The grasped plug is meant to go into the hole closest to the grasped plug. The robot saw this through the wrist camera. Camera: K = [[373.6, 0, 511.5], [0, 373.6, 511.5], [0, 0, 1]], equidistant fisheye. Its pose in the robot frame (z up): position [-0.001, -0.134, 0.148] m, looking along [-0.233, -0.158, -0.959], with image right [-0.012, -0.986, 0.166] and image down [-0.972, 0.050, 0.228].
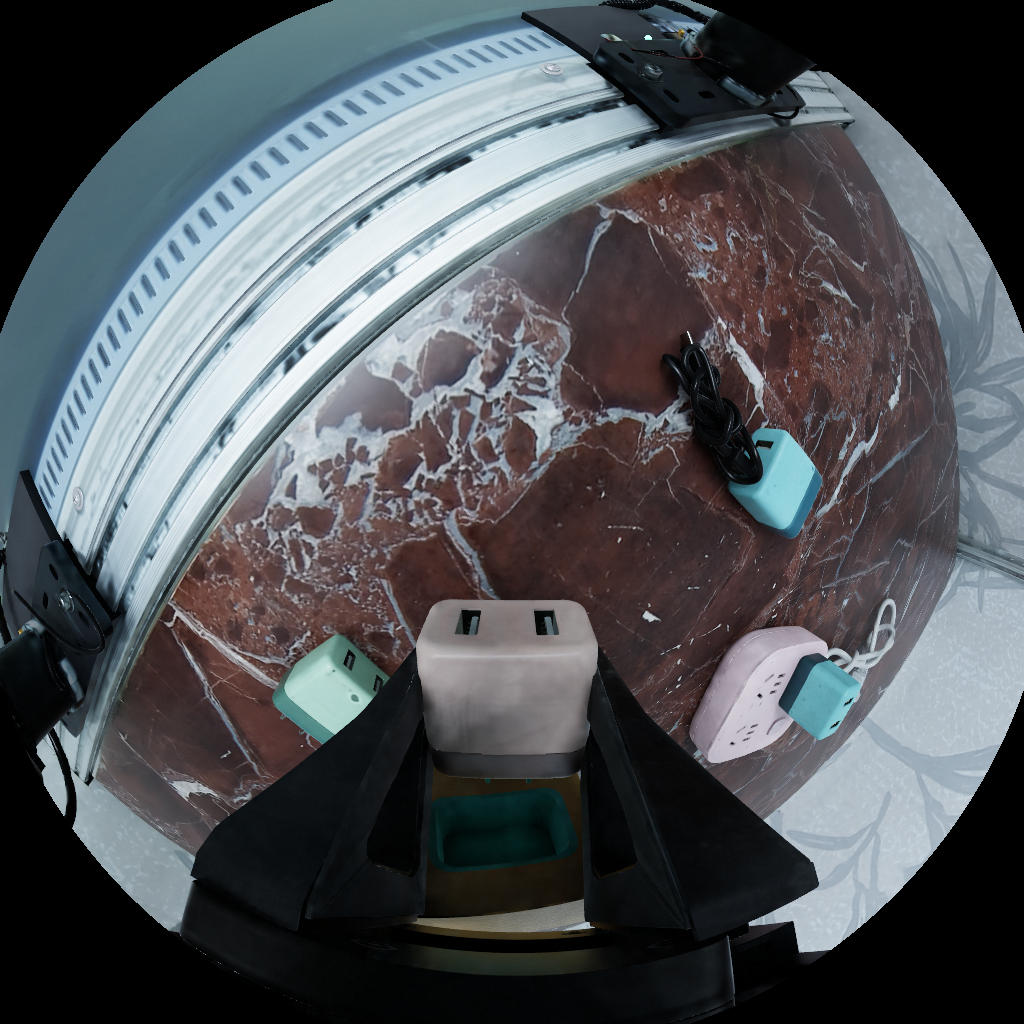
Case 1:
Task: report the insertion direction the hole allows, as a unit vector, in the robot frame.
[-1.00, 0.04, 0.00]

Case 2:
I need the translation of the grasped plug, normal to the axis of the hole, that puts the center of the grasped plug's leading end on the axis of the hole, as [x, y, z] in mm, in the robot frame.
[0.1, 3.8, 9.5]

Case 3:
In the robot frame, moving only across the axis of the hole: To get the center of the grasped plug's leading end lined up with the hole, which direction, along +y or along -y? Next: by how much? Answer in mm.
+y, 4 mm

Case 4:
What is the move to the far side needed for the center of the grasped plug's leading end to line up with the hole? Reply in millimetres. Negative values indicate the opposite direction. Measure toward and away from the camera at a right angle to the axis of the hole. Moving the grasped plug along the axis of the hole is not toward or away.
-10

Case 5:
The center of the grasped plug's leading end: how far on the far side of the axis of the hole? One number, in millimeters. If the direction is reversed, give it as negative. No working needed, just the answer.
10

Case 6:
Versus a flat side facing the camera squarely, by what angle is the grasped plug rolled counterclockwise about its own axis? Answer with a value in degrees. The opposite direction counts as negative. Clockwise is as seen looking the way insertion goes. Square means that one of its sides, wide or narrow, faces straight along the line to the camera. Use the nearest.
-1

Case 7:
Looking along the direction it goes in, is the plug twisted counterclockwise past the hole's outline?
No.

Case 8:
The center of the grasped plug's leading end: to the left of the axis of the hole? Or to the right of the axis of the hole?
right

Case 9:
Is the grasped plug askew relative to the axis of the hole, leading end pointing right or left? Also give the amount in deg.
right, 1°

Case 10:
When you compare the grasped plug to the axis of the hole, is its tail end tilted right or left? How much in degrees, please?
left, 1°

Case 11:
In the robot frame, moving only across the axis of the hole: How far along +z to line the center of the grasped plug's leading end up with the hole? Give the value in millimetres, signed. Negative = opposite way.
9

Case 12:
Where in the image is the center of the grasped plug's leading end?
(508, 777)

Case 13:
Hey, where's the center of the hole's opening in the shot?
(500, 828)

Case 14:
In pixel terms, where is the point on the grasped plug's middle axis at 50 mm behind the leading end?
(507, 659)

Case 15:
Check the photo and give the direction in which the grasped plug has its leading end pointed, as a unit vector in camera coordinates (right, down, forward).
[0.00, 0.97, 0.23]

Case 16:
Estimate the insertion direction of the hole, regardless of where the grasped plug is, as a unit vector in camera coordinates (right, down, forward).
[-0.03, 0.97, 0.23]

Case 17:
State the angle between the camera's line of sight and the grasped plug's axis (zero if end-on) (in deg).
36°

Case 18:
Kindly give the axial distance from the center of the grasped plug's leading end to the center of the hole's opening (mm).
19 mm

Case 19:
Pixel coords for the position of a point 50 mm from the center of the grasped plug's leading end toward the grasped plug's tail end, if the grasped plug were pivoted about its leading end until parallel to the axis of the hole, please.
(512, 658)

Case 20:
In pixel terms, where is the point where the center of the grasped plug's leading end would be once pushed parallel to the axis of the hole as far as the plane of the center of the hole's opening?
(507, 806)
